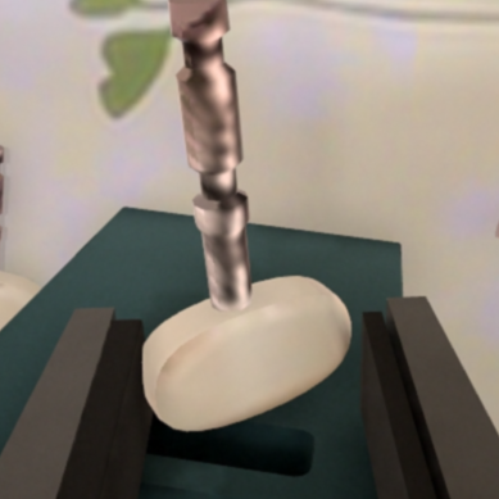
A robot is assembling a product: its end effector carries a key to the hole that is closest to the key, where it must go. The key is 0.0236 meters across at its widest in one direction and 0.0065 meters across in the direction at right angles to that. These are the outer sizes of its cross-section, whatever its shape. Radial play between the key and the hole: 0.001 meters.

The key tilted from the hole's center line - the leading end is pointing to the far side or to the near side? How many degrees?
far side, 7°
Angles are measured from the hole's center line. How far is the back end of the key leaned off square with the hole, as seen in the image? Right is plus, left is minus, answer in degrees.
-10°
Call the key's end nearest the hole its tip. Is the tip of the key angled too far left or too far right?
Too far right
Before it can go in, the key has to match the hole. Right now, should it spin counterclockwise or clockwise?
clockwise
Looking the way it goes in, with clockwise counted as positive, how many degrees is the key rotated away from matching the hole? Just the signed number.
-36
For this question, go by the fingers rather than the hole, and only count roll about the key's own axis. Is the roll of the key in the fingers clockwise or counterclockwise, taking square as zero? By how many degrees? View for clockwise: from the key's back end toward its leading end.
counterclockwise, 27°
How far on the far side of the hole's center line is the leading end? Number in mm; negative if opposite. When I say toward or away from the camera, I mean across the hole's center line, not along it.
+2.9
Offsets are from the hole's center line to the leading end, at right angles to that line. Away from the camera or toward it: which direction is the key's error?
Away from the camera.
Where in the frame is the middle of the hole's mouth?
(197, 436)
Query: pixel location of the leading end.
(255, 401)
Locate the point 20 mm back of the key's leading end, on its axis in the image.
(236, 243)
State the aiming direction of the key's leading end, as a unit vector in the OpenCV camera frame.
[0.08, 0.87, 0.48]
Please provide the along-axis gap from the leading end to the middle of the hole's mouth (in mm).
3.2 mm
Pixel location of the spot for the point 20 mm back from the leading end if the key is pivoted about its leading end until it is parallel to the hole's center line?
(271, 234)
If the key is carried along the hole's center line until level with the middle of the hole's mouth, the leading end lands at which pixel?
(253, 425)
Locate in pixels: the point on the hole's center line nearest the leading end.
(198, 411)
